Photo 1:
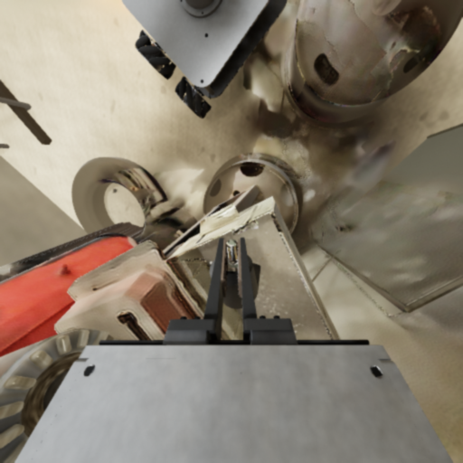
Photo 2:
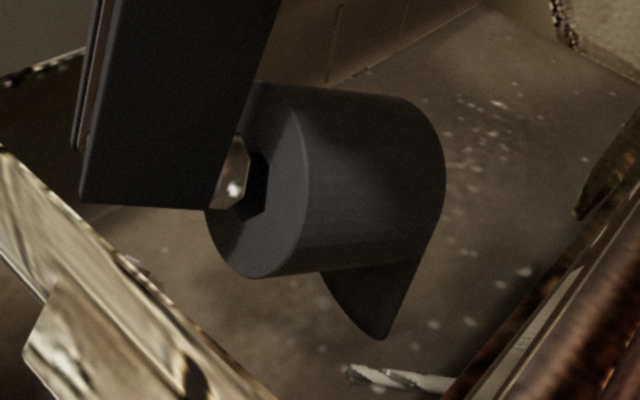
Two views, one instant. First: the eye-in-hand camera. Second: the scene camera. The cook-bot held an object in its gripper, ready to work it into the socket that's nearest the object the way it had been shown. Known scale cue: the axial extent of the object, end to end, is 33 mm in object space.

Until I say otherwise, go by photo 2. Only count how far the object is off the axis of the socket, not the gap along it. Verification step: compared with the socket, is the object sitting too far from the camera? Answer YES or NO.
YES
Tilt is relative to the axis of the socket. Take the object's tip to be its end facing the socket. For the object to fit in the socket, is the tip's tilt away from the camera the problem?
No
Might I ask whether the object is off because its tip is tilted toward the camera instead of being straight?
Yes
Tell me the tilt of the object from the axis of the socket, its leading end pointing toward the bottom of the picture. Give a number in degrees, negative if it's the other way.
6
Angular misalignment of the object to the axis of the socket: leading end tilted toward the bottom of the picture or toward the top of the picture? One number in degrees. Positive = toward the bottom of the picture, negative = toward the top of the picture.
6
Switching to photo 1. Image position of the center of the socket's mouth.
[230, 266]
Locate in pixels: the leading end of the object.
[233, 265]
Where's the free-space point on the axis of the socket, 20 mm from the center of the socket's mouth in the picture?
[226, 253]
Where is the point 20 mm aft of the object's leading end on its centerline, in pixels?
[232, 252]
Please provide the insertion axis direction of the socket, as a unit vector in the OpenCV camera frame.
[0.21, 0.77, 0.61]
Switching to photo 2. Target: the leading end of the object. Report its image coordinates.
[235, 171]
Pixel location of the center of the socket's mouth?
[246, 180]
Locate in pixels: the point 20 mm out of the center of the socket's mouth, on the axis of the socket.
[165, 180]
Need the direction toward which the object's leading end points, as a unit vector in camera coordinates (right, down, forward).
[0.85, 0.09, 0.52]
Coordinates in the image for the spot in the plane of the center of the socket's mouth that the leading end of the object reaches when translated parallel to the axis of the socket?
[240, 171]
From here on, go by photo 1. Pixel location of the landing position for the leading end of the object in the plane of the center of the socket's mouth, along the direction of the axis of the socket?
[233, 266]
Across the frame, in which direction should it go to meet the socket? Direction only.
left
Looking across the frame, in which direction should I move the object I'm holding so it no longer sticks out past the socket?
To the left.
